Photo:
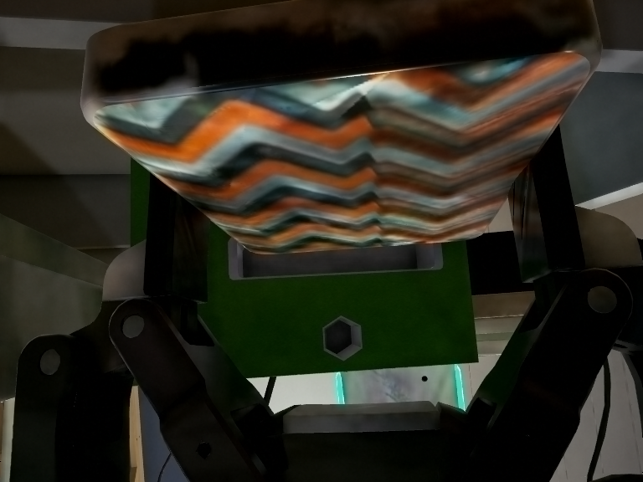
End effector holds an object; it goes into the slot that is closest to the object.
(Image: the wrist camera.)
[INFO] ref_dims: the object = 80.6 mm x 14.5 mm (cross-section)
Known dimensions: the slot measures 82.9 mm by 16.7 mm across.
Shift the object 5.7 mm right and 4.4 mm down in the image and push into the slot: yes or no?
No. That move goes the wrong way. Swing the object's rear end 13° right and 5° down in the image, pivoting on its leading end. Shift the object 5.7 mm left and 4.4 mm down in the image. Then push it straight in.
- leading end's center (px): (362, 229)
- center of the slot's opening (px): (337, 253)
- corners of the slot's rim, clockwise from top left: (236, 237), (431, 229), (435, 268), (237, 277)
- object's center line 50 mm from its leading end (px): (350, 176)
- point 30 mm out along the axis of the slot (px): (346, 241)
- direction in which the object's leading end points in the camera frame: [0.14, 0.25, 0.96]
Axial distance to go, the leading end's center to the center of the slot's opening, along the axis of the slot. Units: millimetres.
Can't tell exactly when looking along the axis: probably 24 to 45 mm. A look from the side would help.
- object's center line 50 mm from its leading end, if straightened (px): (394, 193)
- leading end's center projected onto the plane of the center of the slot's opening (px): (350, 242)
